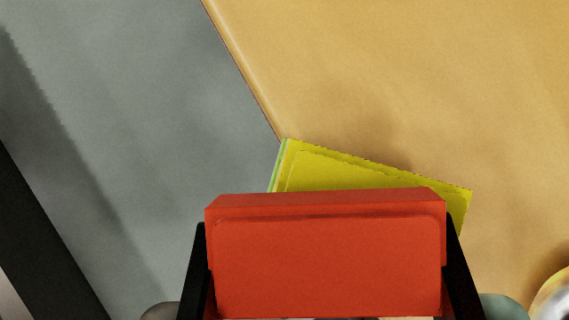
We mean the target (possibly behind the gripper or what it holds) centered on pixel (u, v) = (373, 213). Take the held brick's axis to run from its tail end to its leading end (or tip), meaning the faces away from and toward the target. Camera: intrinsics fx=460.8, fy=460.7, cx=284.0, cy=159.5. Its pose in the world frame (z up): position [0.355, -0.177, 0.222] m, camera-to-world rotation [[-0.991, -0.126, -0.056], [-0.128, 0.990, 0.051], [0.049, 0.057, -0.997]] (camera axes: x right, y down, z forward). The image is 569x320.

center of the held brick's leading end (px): (324, 240)
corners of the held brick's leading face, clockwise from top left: (218, 193), (429, 186), (430, 287), (225, 291)
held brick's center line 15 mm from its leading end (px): (324, 257)
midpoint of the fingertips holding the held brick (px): (322, 216)
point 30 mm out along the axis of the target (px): (401, 233)
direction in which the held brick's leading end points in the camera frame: [0.08, -0.13, 0.99]
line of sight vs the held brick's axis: 17.5°
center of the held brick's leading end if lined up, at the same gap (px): (377, 216)

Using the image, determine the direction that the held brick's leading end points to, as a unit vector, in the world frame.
[-0.12, -0.09, -0.99]

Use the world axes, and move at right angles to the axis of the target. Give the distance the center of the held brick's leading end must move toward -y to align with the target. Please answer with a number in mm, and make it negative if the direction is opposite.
10

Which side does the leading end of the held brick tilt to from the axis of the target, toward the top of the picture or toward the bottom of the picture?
up

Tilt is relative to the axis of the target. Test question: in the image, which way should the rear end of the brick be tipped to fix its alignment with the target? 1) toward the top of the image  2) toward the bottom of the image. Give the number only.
1

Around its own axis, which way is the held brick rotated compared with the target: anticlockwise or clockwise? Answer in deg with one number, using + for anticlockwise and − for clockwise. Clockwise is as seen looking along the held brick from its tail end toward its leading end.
19.2

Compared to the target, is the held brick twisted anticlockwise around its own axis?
yes

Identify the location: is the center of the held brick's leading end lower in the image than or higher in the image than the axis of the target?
lower

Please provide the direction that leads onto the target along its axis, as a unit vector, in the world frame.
[0.00, 0.00, -1.00]
